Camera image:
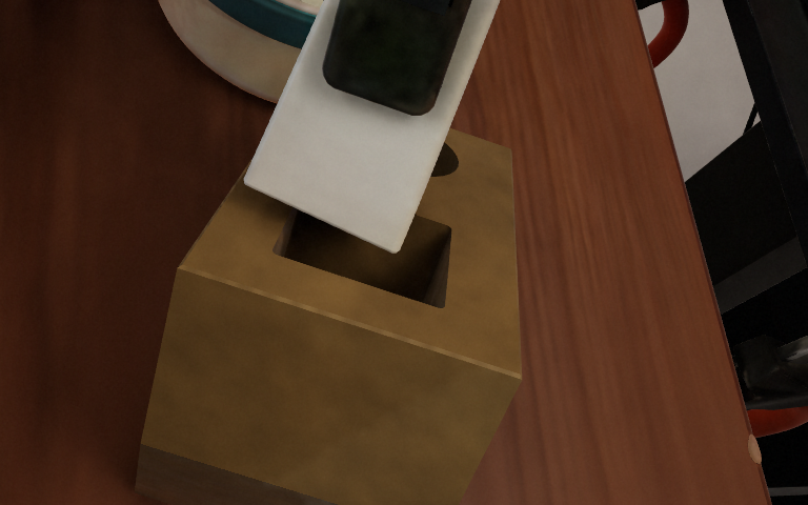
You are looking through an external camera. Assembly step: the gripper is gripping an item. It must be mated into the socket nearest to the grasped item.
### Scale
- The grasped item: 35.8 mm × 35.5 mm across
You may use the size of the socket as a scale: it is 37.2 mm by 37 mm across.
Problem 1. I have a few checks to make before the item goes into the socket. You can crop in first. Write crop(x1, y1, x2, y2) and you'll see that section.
crop(130, 0, 550, 420)
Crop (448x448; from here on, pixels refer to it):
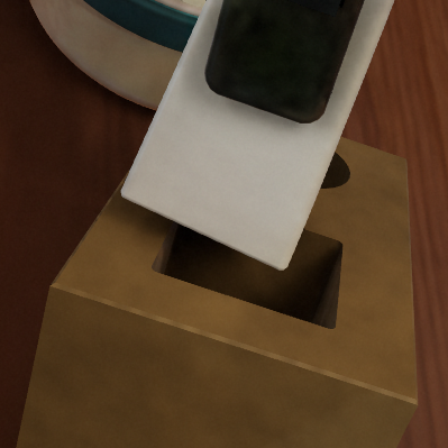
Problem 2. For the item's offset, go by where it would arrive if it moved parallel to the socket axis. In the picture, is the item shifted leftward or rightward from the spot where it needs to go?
It's shifted leftward.
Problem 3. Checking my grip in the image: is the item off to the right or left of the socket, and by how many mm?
Left, 9.9 mm
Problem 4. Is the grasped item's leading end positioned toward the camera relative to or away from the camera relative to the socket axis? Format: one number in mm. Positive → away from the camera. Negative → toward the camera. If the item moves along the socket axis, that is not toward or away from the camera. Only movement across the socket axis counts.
+7.6
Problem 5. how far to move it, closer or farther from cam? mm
closer, 7.6 mm
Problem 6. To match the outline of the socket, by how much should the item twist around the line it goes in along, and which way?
Anticlockwise, 6°.
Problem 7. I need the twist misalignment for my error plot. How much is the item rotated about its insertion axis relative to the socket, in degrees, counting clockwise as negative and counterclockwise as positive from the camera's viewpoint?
-6°
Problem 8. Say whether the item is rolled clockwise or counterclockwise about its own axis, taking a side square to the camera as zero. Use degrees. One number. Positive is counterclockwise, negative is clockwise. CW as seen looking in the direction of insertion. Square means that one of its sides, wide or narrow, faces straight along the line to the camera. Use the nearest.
-5
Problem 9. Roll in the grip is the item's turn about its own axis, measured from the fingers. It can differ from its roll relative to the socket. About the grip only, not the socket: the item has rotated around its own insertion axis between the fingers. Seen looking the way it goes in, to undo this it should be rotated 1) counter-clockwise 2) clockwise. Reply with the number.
1
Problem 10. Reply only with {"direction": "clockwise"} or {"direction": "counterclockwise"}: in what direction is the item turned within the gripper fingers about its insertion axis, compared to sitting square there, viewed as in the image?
{"direction": "clockwise"}
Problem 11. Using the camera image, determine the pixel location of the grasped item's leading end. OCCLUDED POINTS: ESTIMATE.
(223, 201)
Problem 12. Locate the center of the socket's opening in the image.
(255, 254)
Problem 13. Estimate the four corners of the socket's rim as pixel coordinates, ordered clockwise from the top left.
(188, 190), (344, 242), (335, 330), (148, 269)
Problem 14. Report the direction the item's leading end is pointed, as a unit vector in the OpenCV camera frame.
[-0.38, 0.79, 0.49]
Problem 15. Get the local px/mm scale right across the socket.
4.8
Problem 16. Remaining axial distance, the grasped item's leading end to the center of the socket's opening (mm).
5.6 mm
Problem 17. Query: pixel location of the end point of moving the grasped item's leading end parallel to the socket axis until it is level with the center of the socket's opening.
(216, 223)
